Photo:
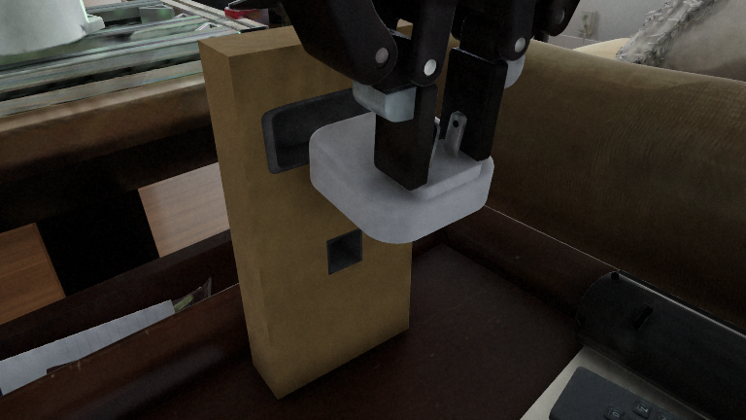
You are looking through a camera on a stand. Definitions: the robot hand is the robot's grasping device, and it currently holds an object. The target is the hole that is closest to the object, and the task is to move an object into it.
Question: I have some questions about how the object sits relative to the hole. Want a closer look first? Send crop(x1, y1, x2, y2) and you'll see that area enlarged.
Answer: crop(180, 20, 450, 290)
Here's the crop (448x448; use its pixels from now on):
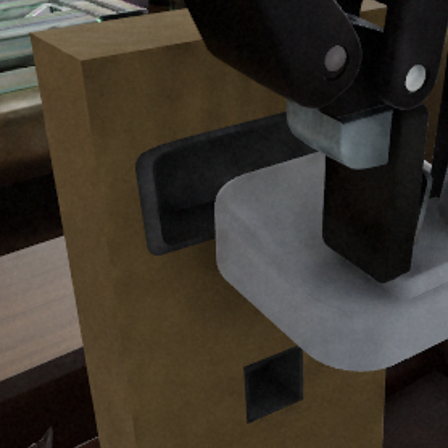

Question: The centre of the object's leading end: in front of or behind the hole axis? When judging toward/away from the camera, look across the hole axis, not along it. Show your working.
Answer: Leading end at (293, 191), hole at (266, 170)
Gap along the axis ≈ 10.8 mm
Pushed straight in, it lands at (270, 178)
Its miss has a component of 6.5 px away from the viewer
Scale that way ≈ 2.95 px/mm
Offset = 6.5 / 2.95 = 2.2 mm
So: behind

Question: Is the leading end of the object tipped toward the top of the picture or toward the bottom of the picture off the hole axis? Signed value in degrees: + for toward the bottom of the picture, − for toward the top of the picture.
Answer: -4

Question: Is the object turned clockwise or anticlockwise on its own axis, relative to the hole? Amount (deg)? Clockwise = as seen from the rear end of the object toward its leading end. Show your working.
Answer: Across its leading end, its midline runs from (291, 225) to (295, 155)
Matched to the hole, that would run from (291, 225) to (294, 155)
So it's rolled about 0°
So: 0 degrees

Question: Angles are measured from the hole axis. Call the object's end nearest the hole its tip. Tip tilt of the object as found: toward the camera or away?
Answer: As found, the tip is tilted 5° toward the camera.

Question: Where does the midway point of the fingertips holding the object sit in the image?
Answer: (416, 237)

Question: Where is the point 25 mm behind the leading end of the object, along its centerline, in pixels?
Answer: (354, 234)

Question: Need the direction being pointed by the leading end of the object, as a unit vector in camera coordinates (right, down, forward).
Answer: [-0.61, -0.50, 0.61]

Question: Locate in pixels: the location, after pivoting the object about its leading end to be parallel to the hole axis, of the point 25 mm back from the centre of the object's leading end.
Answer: (352, 225)
